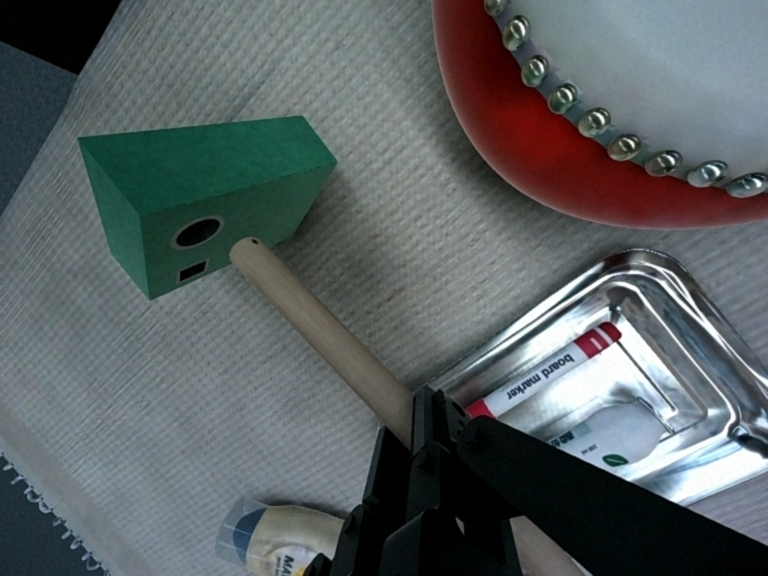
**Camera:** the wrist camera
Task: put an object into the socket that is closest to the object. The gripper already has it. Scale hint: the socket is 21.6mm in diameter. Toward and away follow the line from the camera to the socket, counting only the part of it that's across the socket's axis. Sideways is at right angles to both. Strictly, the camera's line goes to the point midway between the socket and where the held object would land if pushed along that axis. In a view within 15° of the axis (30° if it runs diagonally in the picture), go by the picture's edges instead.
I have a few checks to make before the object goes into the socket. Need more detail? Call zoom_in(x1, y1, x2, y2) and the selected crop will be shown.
zoom_in(130, 140, 350, 360)
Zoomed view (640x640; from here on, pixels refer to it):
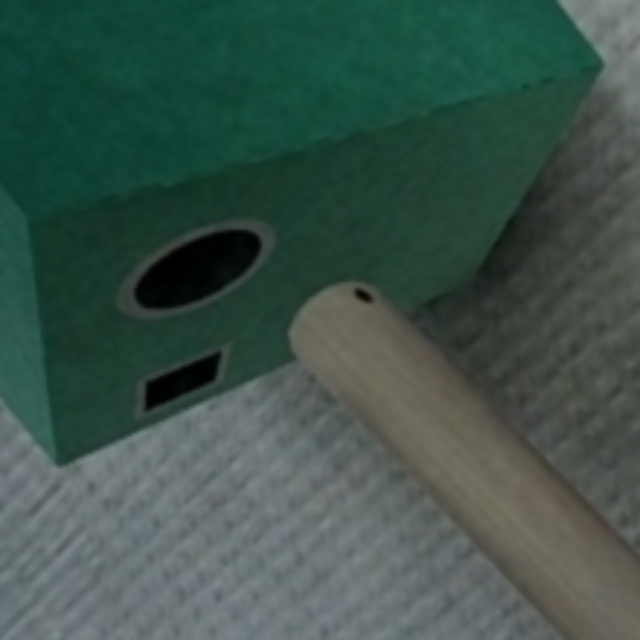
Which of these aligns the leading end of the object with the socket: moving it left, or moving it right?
Left
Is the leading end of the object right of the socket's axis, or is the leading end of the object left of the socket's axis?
Right
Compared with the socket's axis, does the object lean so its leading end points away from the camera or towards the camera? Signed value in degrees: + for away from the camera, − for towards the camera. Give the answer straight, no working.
15
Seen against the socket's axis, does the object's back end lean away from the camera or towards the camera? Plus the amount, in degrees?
Towards, 15°
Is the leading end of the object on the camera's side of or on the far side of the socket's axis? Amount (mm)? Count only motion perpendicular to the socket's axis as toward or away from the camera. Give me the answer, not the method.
Camera's side, 7.9 mm
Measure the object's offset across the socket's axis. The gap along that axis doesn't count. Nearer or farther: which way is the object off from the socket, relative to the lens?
Nearer
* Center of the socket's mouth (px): [200, 270]
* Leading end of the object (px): [330, 315]
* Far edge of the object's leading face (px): [347, 337]
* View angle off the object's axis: 57°
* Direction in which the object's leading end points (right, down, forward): [-0.72, -0.68, 0.17]
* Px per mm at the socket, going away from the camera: 2.8
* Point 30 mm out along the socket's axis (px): [312, 409]
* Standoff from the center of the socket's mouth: 20.6 mm
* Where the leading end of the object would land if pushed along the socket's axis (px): [252, 216]
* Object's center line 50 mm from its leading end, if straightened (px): [516, 550]
